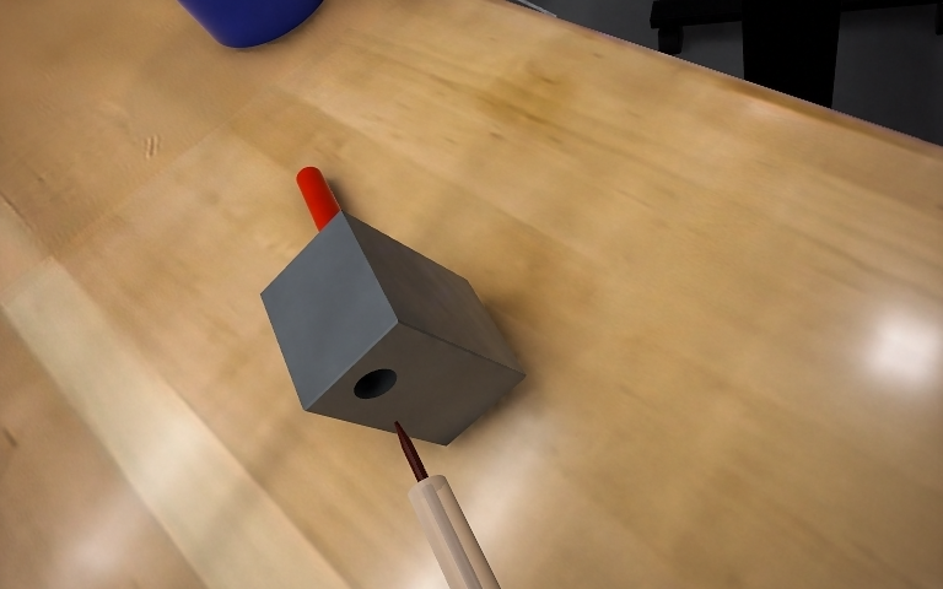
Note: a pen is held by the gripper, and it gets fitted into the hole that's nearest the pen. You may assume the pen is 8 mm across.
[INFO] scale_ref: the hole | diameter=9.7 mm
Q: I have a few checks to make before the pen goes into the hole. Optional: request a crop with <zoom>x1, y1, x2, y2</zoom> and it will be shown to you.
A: <zoom>290, 349, 530, 589</zoom>
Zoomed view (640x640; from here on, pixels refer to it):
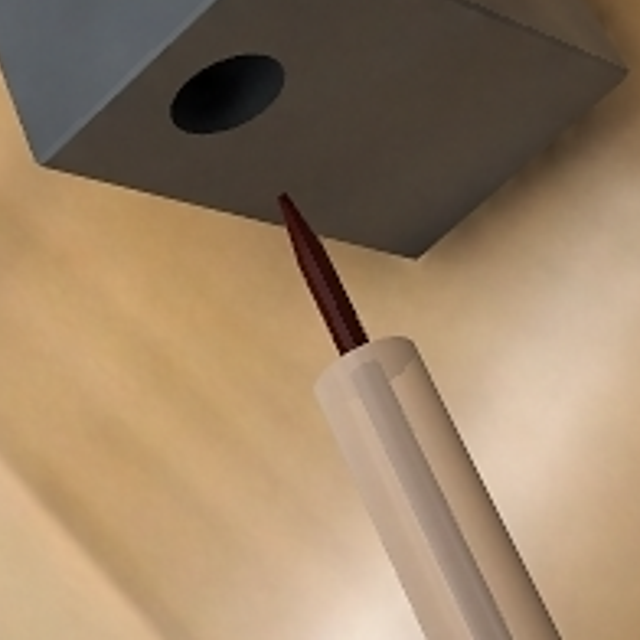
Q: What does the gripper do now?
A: Move the pen 1.5 mm toward the viewer. Then slide it straight in.
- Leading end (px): (282, 196)
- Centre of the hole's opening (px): (228, 94)
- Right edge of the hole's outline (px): (283, 68)
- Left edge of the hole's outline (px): (172, 121)
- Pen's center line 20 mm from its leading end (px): (387, 417)
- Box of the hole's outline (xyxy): [170, 54, 285, 134]
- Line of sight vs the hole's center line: 57 degrees
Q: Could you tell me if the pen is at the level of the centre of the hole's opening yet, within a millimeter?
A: No
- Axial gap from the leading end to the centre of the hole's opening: 9.7 mm
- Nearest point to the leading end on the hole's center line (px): (272, 190)
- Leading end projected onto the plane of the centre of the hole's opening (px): (238, 101)
